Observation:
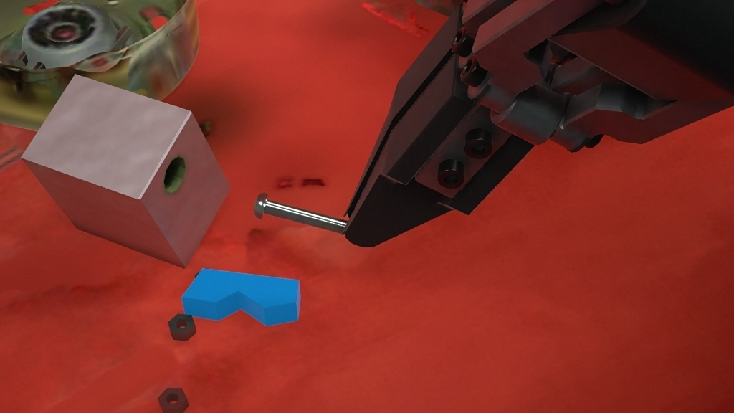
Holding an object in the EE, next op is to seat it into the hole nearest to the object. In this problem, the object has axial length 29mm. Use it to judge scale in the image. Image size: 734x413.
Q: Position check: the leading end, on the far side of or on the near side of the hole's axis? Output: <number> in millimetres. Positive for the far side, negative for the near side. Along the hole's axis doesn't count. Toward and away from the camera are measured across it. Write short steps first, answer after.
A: Leading end at (254, 203), hole at (174, 174)
Gap along the axis ≈ 23.5 mm
Pushed straight in, it lands at (168, 174)
Its miss has a component of 6.2 px to the near side
Scale that way ≈ 2.07 px/mm
Offset = 6.2 / 2.07 = 3.0 mm
Final answer: -3.0
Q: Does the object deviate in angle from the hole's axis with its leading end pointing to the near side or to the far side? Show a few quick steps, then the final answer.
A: If it were straight, the object would be seen about 65° from end-on
It's seen about 90° from end-on
Its rear end leans 90 - 65 = 25° to the far side, so its leading end points to the near side
Final answer: Near side
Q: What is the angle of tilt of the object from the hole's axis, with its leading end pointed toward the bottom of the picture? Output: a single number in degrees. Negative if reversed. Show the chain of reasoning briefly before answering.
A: Leading end at (254, 203)
20 mm back along its center line: (339, 225)
If it were straight, that would be at (332, 230)
The difference has a component of 6.4 px toward the top of the picture
At about 4.43 px/mm, that's 6.4 / 4.43 = 1.4 mm
Its rear end leans asin(1.4 / 20) = 4° that way, so its leading end points toward the bottom of the picture
Final answer: 4
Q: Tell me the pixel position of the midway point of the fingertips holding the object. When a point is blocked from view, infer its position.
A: (345, 236)
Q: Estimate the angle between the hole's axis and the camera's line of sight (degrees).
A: 61
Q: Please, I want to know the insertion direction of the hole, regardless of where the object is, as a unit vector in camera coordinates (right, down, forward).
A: [-0.89, -0.30, 0.34]
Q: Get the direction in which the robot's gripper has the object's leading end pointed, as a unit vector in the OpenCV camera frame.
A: [-0.96, -0.26, -0.09]
